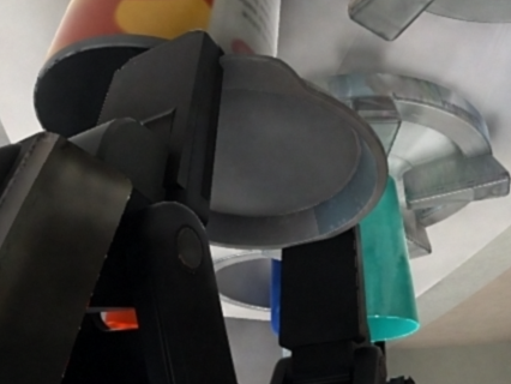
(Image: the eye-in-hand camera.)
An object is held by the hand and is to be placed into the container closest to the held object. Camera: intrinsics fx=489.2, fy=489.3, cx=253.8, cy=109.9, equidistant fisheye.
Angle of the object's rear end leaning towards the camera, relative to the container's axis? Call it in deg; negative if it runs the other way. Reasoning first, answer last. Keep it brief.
If it were straight, the object would be seen about 57° from end-on
It's seen about 52° from end-on
Its rear end leans 57 - 52 = 5° nearer to the camera, so its leading end points further from the camera
So: 5
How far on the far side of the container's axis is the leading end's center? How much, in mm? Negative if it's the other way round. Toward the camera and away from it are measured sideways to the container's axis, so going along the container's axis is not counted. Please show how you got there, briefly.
Leading end at [245, 153], container at [147, 131]
Gap along the axis ≈ 6.4 mm
Pushed straight in, it lands at [247, 131]
Its miss has a component of 16.4 px nearer to the camera
Scale that way ≈ 2.3 px/mm
Offset = 16.4 / 2.3 = 7.1 mm
So: -7.1
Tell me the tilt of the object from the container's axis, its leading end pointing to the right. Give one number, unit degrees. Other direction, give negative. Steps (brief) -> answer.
Leading end at [245, 153]
10 mm back along its center line: [241, 187]
If it were straight, that would be at [242, 189]
The difference has a component of 0.8 px to the left
At about 4.38 px/mm, that's 0.8 / 4.38 = 0.2 mm
Its rear end leans asin(0.2 / 10) = 1° that way, so its leading end points to the right
So: 1
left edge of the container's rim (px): [36, 111]
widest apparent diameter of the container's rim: 233 px
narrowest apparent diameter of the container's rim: 134 px
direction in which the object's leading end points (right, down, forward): [0.06, -0.73, 0.68]
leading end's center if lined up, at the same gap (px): [143, 152]
